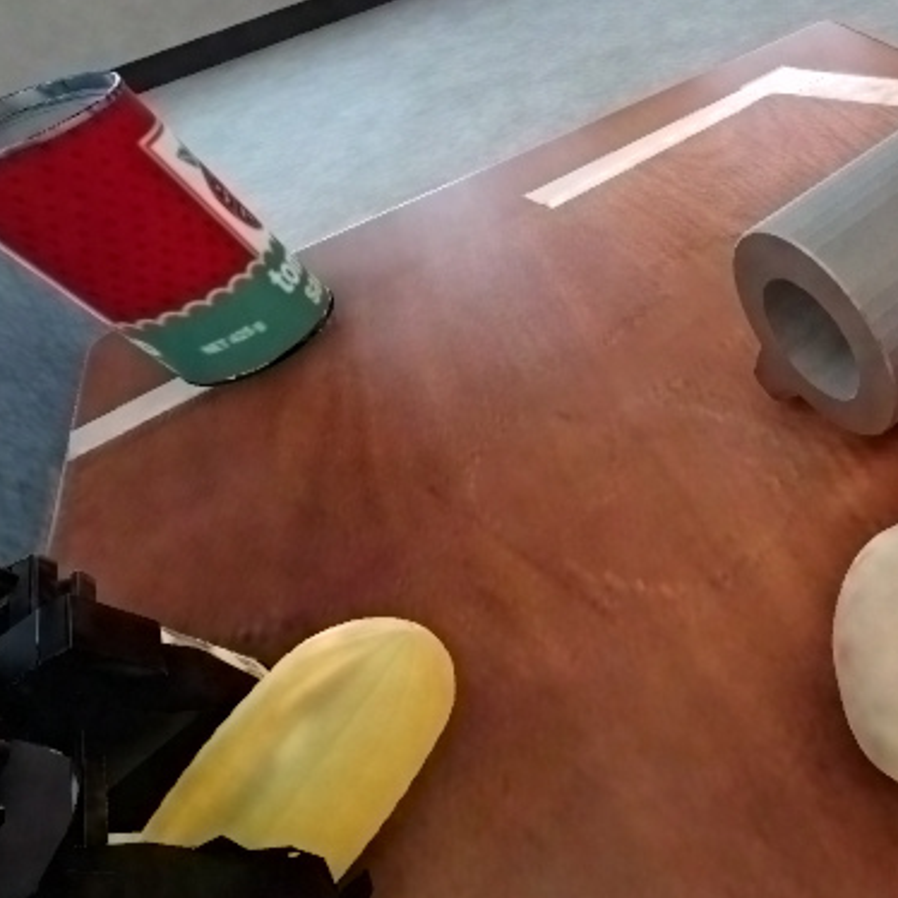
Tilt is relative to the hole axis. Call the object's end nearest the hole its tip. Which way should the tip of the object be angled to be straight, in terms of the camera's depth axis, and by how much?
Away from the camera, 15.7°
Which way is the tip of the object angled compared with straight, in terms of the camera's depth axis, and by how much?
Toward the camera, 15.7°
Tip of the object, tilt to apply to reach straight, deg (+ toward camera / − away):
-15.7°
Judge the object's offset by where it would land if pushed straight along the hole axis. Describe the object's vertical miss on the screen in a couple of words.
Too far up
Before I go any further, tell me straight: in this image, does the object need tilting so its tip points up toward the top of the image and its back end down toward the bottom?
No
